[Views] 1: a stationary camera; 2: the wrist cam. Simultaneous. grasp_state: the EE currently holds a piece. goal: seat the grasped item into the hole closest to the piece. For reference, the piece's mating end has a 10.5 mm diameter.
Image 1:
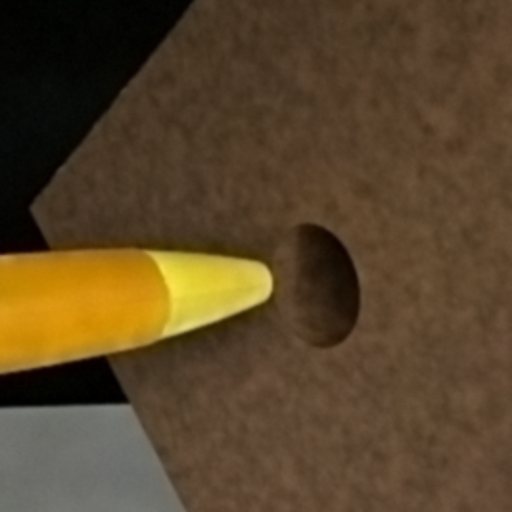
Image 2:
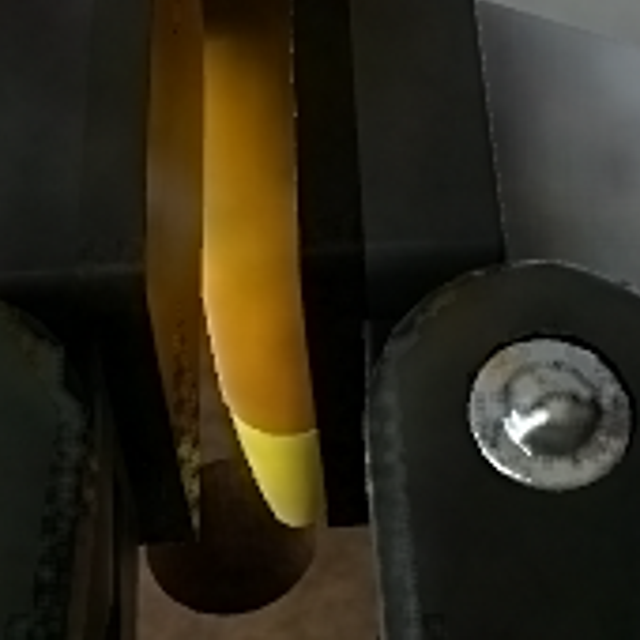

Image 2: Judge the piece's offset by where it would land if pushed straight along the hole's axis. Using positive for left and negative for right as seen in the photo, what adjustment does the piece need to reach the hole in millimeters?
+5 mm

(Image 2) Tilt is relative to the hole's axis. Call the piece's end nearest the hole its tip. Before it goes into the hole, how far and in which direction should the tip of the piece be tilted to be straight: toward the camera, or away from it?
4° toward the camera
